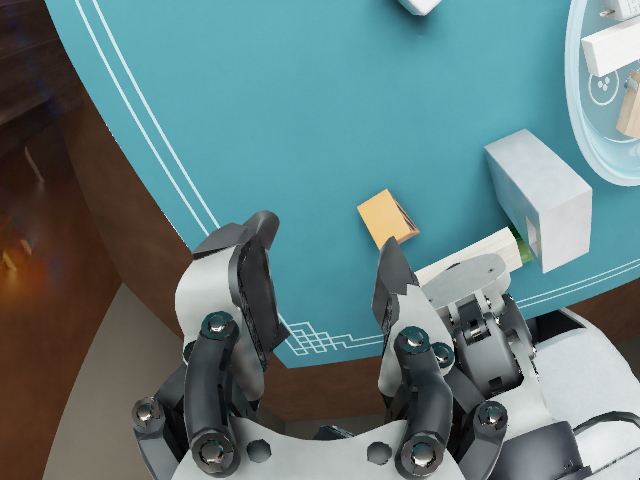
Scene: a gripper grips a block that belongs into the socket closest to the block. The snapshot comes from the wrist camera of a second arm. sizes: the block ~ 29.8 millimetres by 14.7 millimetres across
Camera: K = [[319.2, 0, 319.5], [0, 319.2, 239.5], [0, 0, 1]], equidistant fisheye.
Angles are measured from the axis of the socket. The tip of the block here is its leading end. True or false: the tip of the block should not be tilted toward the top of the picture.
True
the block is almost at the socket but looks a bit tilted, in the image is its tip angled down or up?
its tip is angled up.
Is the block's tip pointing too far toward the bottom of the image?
No
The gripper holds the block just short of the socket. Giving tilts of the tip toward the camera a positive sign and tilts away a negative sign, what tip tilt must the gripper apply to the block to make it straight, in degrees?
-4°
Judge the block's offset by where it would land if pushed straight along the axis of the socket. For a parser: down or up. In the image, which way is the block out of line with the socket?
down
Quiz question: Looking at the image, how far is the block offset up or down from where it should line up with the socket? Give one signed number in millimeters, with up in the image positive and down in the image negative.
-1.2 mm
